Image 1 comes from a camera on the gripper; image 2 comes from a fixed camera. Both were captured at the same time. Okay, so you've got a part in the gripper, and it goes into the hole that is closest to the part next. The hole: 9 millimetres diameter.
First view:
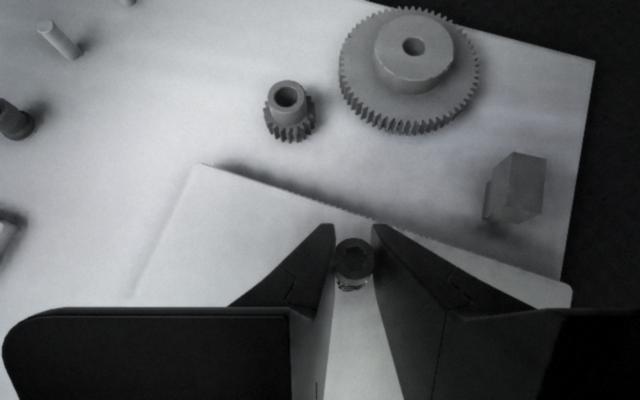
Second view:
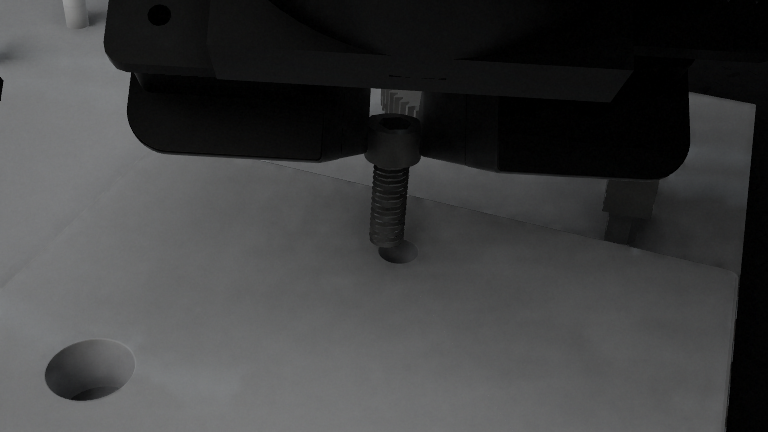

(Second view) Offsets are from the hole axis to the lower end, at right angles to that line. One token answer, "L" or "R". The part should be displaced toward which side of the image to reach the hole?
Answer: R

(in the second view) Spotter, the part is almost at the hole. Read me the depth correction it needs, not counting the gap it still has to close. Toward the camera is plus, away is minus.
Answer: -2 mm

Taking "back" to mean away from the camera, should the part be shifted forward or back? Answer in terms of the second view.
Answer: back

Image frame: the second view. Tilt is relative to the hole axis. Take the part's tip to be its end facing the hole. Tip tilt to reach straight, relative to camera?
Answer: 9° away from the camera.

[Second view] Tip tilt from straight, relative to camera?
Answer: 9° toward the camera.
